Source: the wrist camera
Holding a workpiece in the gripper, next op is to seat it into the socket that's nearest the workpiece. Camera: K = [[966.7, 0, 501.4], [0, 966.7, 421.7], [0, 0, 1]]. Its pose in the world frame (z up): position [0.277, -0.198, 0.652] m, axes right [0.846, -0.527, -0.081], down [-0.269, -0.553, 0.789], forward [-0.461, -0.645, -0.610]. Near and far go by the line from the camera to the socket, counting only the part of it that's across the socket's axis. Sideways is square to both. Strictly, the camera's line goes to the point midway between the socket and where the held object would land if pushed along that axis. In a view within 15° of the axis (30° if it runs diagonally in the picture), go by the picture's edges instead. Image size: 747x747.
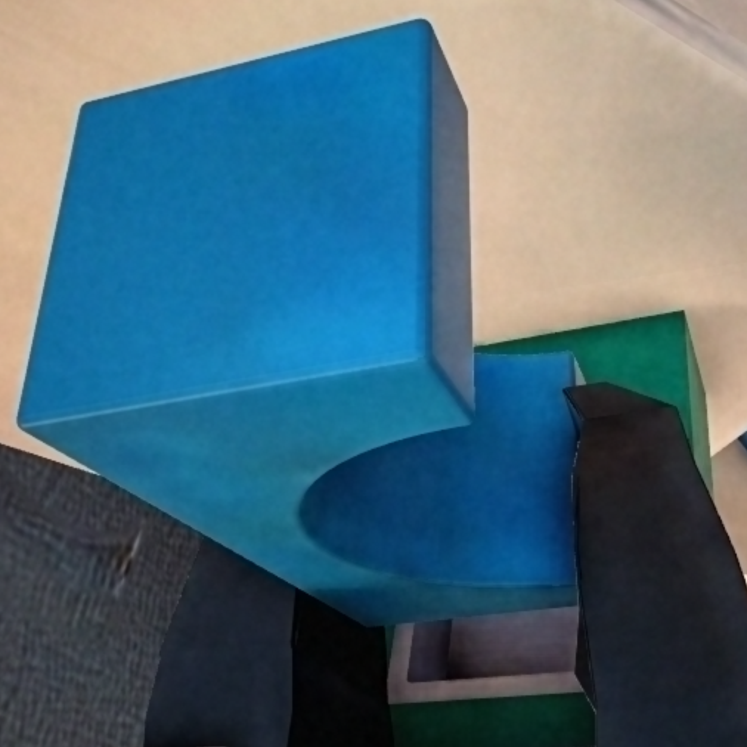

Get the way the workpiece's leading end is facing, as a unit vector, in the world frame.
[-0.29, -0.93, -0.23]

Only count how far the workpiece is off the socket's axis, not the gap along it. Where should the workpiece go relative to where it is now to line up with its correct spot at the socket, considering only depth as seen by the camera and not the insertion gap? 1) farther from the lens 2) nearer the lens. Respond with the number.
1

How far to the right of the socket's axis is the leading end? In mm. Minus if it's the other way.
1

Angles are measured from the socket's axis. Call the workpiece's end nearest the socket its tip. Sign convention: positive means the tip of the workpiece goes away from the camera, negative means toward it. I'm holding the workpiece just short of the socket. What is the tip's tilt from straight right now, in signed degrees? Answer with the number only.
13

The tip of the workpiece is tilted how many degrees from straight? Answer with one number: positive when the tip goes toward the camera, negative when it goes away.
-13°

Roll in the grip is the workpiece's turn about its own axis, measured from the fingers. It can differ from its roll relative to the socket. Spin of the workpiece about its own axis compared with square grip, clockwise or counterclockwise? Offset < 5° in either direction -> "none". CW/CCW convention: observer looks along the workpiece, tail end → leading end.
none

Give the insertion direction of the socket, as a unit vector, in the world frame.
[-0.24, -0.97, 0.00]

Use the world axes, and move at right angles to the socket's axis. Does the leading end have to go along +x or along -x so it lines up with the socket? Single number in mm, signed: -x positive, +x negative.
2

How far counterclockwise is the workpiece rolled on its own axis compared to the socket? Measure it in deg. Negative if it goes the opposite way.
2
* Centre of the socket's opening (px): (515, 579)
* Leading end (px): (478, 503)
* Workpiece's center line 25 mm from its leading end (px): (406, 419)
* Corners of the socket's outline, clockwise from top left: (430, 505), (618, 481), (619, 668), (406, 683)
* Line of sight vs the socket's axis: 34°
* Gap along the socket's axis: 22 mm
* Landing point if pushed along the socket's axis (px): (531, 589)
